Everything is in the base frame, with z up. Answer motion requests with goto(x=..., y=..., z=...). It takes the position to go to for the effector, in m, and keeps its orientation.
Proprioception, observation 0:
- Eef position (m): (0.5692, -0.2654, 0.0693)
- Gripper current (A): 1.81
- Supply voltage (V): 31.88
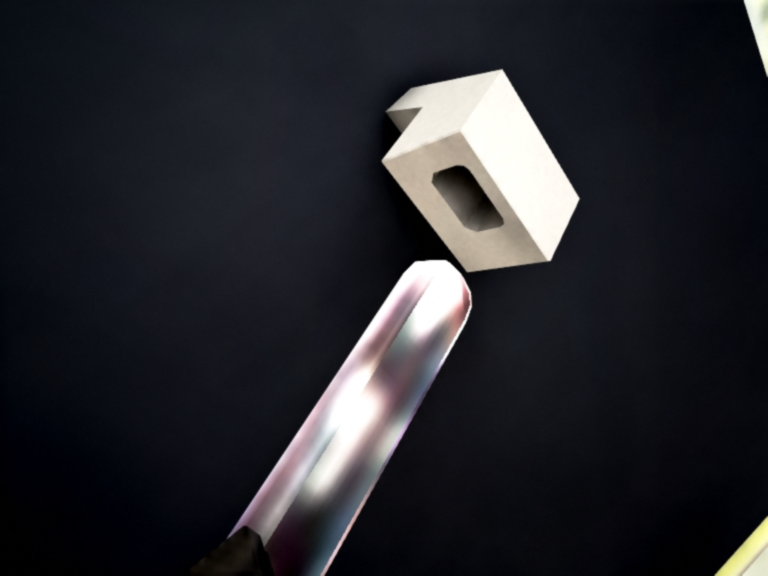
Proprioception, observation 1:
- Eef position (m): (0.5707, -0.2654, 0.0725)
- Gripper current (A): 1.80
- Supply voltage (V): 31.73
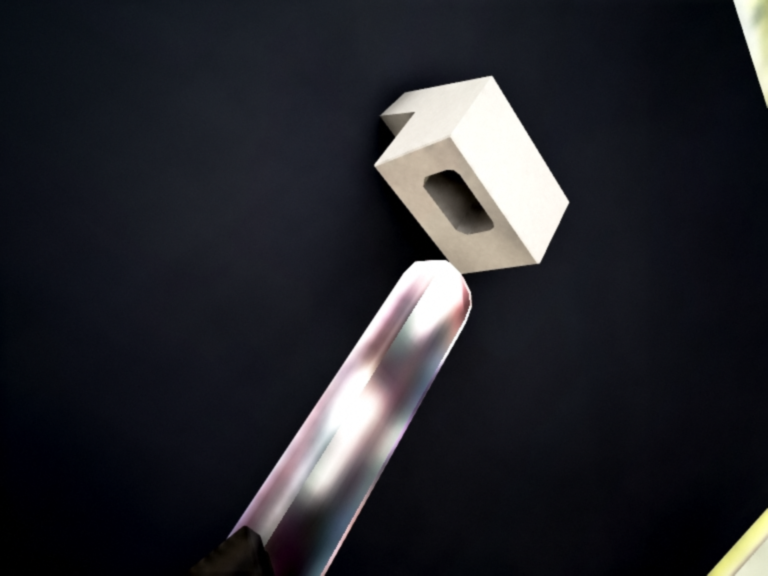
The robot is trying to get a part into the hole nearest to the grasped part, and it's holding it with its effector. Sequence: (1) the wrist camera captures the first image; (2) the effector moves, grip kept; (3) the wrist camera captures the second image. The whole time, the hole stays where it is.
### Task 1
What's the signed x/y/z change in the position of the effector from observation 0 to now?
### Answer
(0.0015, 0.0000, 0.0032)

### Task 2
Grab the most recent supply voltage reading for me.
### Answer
31.73 V

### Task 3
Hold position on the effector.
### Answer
goto(x=0.5707, y=-0.2654, z=0.0725)
